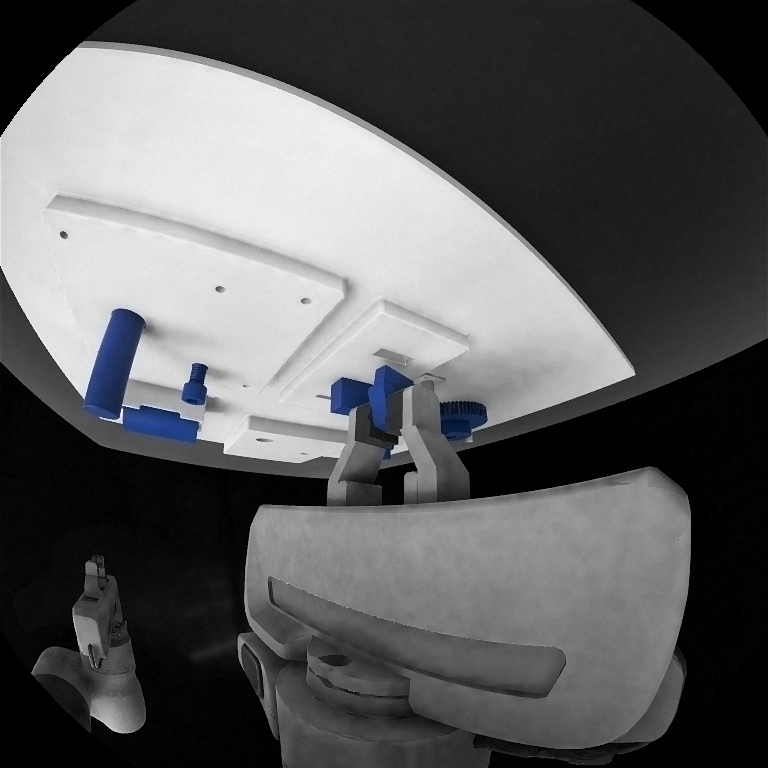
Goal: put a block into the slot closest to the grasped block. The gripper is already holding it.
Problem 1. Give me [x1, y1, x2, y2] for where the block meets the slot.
[350, 320, 450, 420]
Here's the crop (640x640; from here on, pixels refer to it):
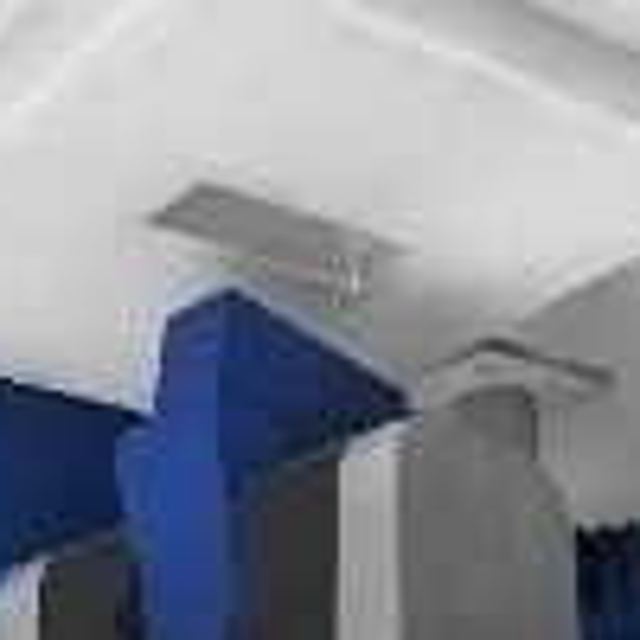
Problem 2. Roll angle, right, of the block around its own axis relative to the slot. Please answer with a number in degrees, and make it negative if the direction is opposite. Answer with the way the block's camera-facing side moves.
+7
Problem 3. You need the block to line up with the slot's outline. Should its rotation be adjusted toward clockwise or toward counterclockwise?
It should be adjusted toward counterclockwise.
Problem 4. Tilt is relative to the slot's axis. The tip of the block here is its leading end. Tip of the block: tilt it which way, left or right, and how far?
7° to the left
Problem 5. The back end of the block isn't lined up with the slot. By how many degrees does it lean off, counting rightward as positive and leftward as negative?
-7°
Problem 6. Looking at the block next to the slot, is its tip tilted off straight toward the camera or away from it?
Its tip is tilted off away from the camera.
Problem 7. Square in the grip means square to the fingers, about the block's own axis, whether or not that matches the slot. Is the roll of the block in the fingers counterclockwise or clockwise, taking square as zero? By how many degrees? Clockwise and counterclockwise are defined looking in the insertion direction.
2 degrees counterclockwise
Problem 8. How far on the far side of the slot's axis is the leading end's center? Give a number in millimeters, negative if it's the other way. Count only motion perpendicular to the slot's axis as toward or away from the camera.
+3.6
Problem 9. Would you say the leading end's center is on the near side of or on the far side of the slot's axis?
far side
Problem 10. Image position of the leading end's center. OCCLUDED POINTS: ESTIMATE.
[288, 356]
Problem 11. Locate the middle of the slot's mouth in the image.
[284, 239]
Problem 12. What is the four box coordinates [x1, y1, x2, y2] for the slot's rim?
[141, 181, 422, 291]
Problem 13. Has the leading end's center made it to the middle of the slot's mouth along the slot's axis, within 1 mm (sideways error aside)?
no
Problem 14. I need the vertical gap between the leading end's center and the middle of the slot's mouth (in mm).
7.6
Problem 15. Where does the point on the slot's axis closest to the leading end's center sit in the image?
[289, 335]
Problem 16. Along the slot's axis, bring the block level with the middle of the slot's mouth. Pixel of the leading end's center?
[283, 262]
